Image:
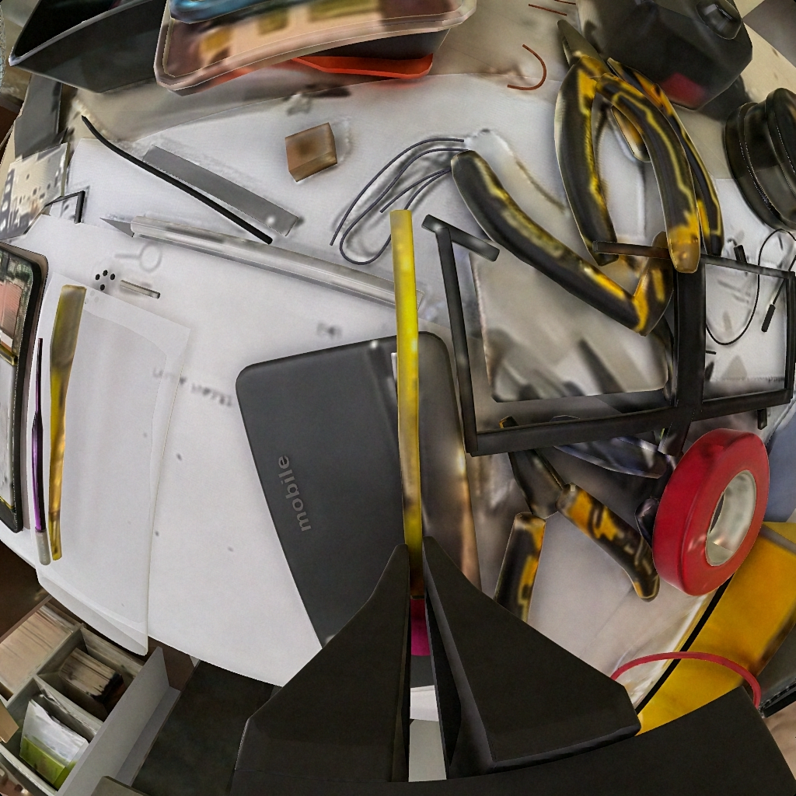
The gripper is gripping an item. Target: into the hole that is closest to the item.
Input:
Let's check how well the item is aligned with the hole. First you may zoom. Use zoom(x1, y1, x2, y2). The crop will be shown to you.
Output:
zoom(370, 530, 470, 630)
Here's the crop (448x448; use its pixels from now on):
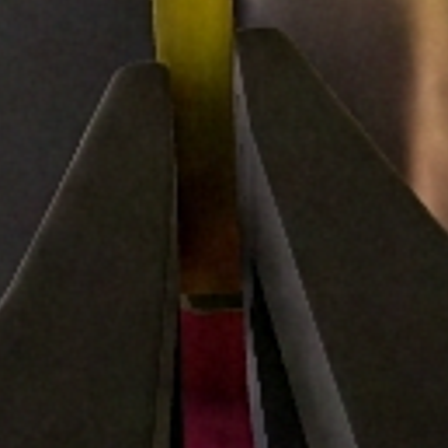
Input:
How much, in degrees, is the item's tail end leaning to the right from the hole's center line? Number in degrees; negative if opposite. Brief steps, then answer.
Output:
Leading end at (209, 286)
20 mm back along its center line: (202, 67)
If it were straight, that would be at (195, 50)
The difference has a component of 5.8 px to the right
At about 15.44 px/mm, that's 5.8 / 15.44 = 0.4 mm
Its tail end leans asin(0.4 / 20) = 1° that way, so its leading end points to the left
Final answer: 1
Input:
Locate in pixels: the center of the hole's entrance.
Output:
(232, 292)
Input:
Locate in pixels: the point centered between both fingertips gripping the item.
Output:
(201, 116)
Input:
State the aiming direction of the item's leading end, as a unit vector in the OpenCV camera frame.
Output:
[0.05, 0.96, 0.27]
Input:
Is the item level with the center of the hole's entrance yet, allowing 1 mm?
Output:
yes
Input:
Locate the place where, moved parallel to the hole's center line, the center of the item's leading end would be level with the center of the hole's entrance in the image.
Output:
(209, 289)
